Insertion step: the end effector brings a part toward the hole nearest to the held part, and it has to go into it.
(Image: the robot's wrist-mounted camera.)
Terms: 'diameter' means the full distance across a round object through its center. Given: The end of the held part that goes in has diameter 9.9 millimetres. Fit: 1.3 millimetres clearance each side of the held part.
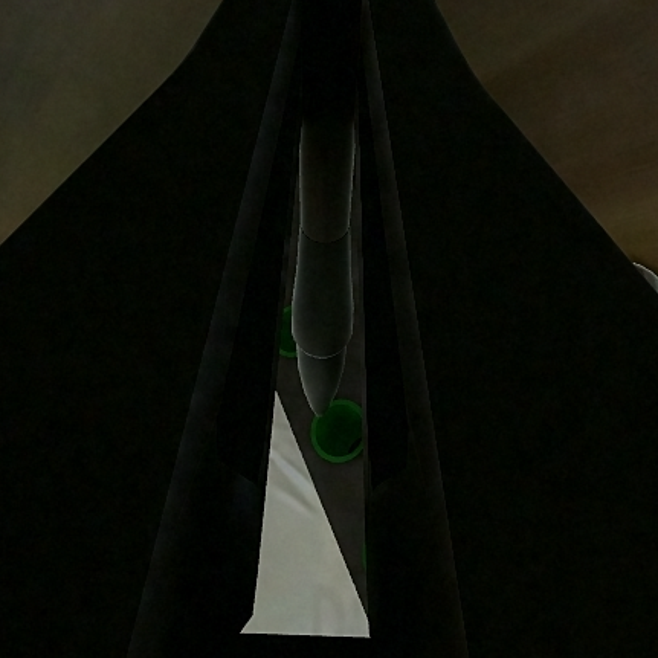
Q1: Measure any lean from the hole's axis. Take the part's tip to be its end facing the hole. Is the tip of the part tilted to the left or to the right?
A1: The tip is tilted to the left.
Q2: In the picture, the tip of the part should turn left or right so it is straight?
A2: right
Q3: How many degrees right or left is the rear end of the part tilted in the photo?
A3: 17° right.
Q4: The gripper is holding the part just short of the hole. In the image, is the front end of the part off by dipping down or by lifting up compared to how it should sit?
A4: down
